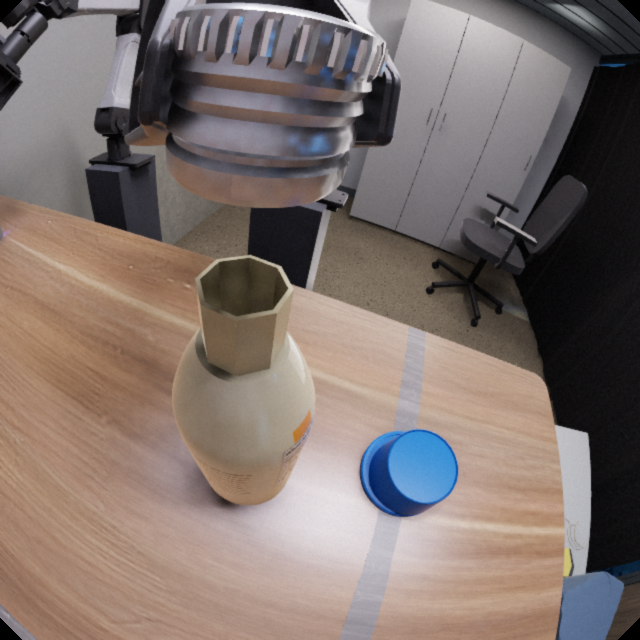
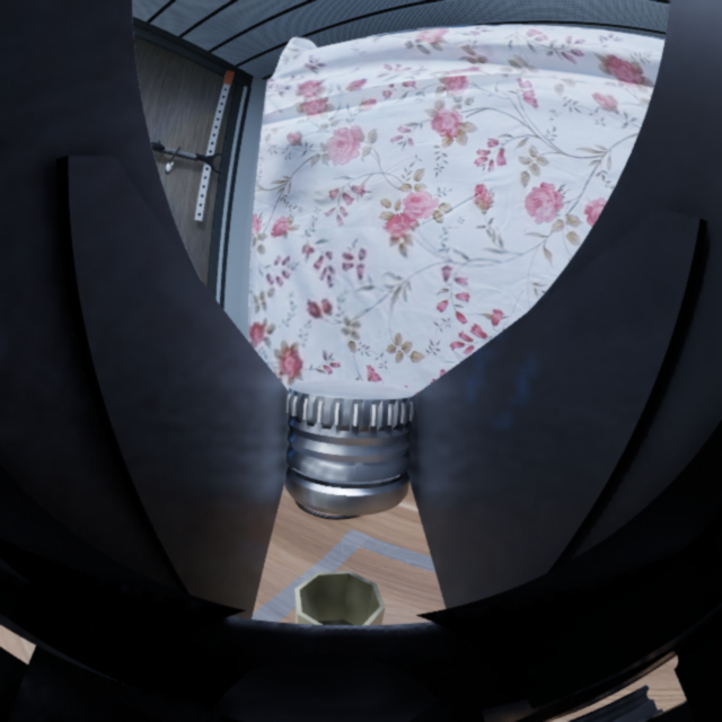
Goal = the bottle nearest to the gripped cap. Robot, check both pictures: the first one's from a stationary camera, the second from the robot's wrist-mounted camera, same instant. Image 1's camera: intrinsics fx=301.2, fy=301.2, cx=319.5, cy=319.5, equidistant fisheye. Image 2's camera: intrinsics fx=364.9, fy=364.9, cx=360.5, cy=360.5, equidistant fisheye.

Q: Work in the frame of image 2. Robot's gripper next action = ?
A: Tilt the gripped cap's rear end 7.1° towards the camera, pivoting on its leading end. Shift the gripped cap 7.2 mm towards the camera. Then push it straight on.
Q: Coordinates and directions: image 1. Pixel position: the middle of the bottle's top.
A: (243, 283)
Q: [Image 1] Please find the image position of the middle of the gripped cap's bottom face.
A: (255, 164)
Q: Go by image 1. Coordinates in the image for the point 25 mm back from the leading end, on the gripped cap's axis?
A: (280, 34)
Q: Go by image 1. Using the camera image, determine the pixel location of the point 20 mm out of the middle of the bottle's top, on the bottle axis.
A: (247, 219)
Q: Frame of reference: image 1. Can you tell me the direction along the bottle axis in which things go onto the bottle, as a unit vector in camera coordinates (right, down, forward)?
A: [-0.20, 0.68, 0.71]
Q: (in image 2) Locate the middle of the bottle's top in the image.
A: (339, 599)
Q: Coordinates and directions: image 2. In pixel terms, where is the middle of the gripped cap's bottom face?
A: (346, 490)
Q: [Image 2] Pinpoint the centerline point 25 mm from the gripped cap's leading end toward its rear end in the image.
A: (351, 400)
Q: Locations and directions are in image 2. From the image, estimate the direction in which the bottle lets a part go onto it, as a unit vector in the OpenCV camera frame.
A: [-0.08, 0.98, 0.17]
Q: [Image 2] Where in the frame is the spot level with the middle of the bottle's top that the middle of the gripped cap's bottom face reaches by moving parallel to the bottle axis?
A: (339, 583)
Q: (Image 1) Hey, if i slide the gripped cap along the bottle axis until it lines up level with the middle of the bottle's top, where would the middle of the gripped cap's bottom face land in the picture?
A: (245, 301)
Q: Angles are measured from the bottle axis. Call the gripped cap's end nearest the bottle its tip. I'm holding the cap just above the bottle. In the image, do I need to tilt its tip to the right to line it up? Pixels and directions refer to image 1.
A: Yes
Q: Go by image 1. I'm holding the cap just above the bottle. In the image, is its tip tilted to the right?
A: No
